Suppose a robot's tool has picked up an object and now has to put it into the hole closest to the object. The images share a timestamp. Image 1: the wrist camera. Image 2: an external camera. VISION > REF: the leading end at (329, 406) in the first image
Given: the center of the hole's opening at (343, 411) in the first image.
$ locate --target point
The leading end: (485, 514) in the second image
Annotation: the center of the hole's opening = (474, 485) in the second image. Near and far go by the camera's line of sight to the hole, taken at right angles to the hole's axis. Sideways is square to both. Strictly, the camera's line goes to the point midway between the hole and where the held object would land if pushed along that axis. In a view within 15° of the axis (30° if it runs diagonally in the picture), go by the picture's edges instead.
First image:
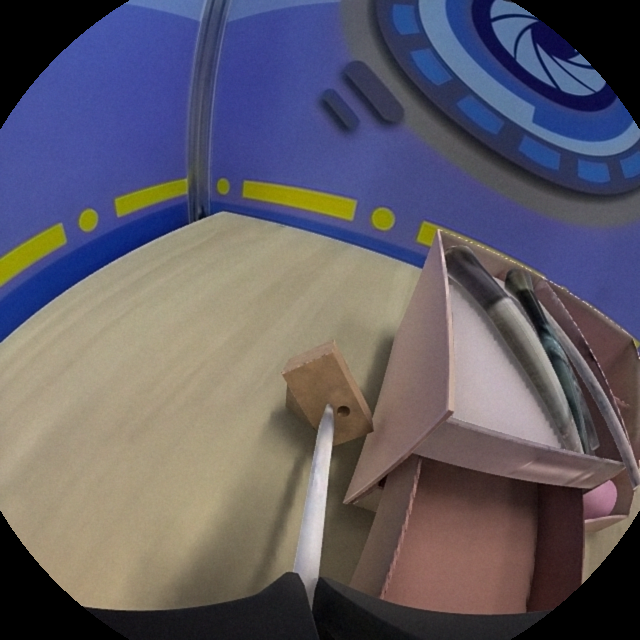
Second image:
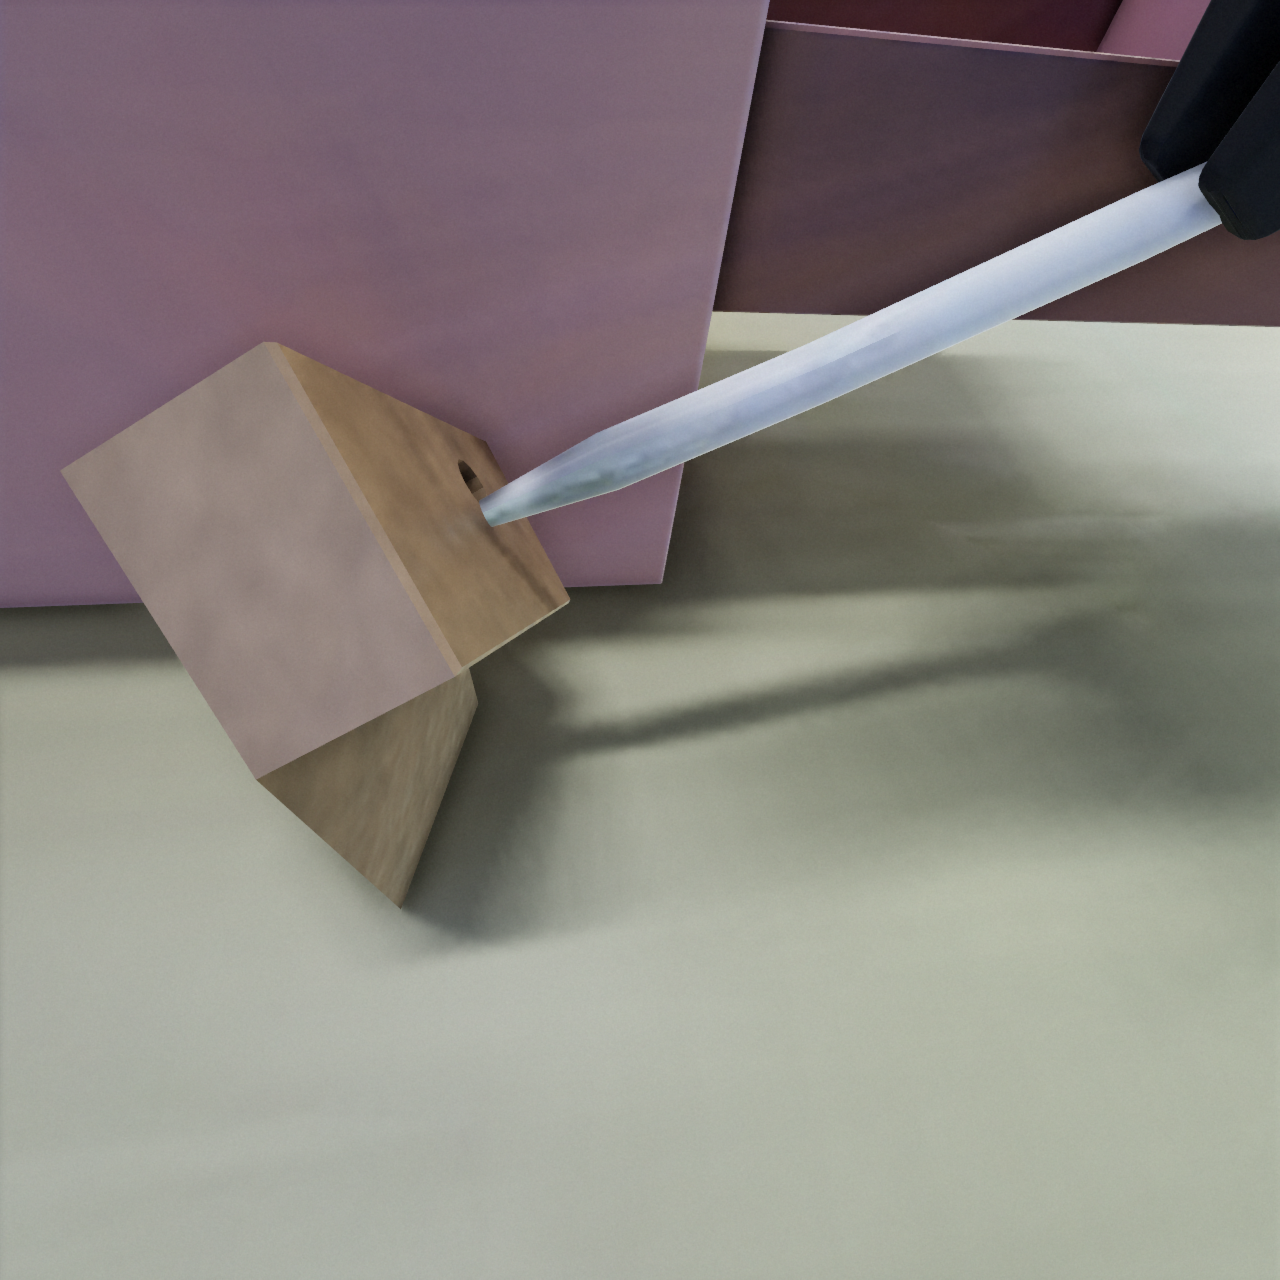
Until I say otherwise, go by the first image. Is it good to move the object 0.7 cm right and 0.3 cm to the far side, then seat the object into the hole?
Not yet. Tilt the object's rear end 7 degrees to the near side, pivoting on its leading end. Then make that move, and slide it straight in.
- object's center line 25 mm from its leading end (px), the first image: (324, 443)
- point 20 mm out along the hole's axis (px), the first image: (342, 436)
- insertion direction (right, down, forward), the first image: [0.09, -0.21, 0.97]
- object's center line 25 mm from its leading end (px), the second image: (688, 424)
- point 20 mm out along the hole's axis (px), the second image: (619, 403)
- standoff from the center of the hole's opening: 0.1 cm
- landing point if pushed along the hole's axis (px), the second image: (477, 518)
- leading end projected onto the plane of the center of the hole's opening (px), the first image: (329, 405)

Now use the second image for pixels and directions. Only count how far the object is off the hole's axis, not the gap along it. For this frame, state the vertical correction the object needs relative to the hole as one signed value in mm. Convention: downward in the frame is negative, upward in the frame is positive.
+3 mm

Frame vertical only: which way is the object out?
Toward the bottom

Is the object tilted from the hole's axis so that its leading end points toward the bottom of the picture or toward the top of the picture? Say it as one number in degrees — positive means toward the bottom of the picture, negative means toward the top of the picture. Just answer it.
-5

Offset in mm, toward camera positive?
7 mm
